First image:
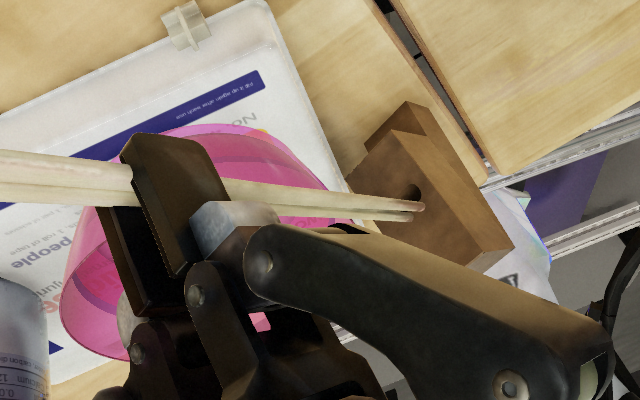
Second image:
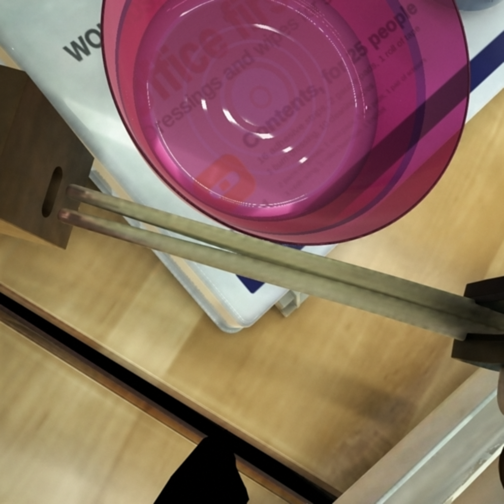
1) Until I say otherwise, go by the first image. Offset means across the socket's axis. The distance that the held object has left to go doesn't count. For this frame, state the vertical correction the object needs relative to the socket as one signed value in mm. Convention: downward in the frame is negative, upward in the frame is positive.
+5 mm
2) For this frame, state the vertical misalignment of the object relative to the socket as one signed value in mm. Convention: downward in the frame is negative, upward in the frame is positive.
-5 mm
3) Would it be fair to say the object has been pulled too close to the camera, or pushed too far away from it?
pulled
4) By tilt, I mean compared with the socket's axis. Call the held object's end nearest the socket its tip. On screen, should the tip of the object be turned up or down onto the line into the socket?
up
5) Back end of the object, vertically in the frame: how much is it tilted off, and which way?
3°, up
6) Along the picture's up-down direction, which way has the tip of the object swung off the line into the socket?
Downward
